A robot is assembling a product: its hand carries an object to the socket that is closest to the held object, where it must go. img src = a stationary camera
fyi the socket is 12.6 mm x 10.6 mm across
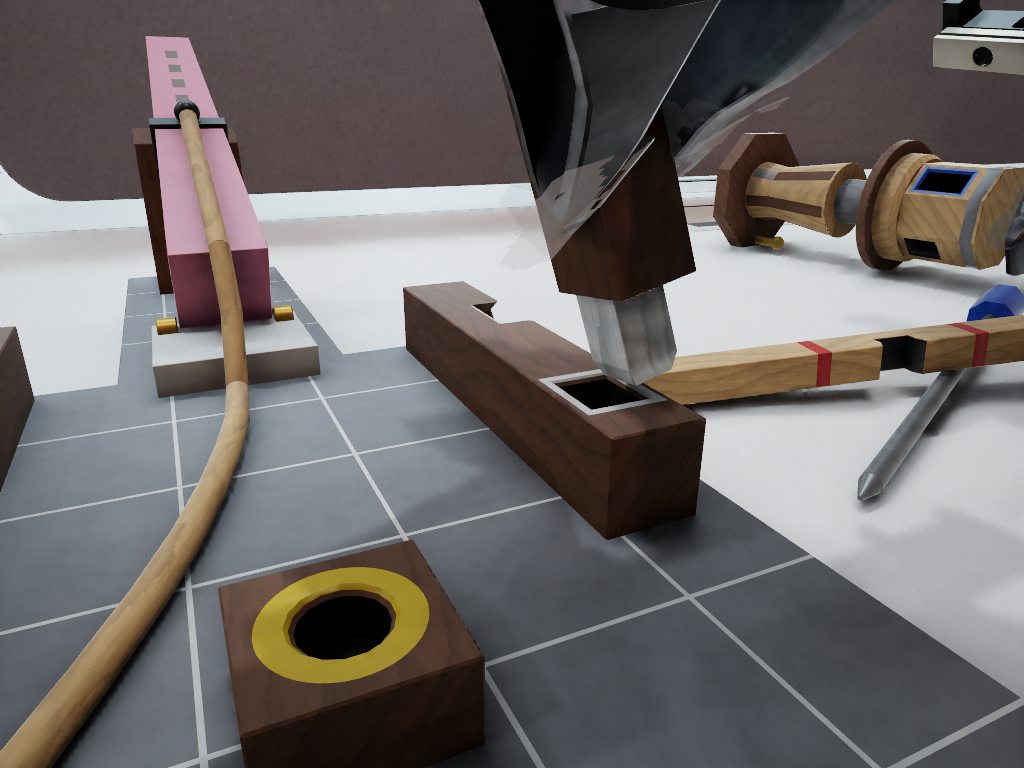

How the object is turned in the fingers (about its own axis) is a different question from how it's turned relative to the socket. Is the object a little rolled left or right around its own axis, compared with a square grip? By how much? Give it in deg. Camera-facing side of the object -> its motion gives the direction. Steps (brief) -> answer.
Across its leading end, its midline runs from (617, 381) to (657, 363)
Square in the fingers, that would run from (617, 381) to (657, 363)
So it's rolled about 0°
Answer: 0°
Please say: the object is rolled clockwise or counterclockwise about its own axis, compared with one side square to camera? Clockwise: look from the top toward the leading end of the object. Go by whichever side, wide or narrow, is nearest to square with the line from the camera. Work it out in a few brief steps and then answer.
Across its leading end, its midline runs from (617, 381) to (657, 363)
Square to the camera, that would run from (613, 378) to (662, 367)
So it's rolled about 31° counterclockwise
Answer: Counterclockwise
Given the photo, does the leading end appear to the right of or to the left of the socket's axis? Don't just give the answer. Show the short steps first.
Leading end at (637, 372), socket at (600, 389)
Gap along the axis ≈ 3.3 mm
Pushed straight in, it lands at (636, 390)
Its miss has a component of 36.0 px right
Scale that way ≈ 5.72 px/mm
Offset = 36.0 / 5.72 = 6.3 mm
Answer: Right
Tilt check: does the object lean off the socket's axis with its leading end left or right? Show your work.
Leading end at (637, 372)
30 mm back along its center line: (597, 203)
If it were straight, that would be at (650, 196)
The difference has a component of 52.4 px left
At about 6.28 px/mm, that's 52.4 / 6.28 = 8.3 mm
Its top leans asin(8.3 / 30) = 16° that way, so its leading end points right
Answer: Right
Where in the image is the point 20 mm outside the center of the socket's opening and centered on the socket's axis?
(606, 278)
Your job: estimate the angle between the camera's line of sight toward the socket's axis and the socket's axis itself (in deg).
69°
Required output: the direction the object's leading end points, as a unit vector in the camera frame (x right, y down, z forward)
[0.27, 0.91, 0.32]
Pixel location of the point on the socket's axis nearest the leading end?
(601, 372)
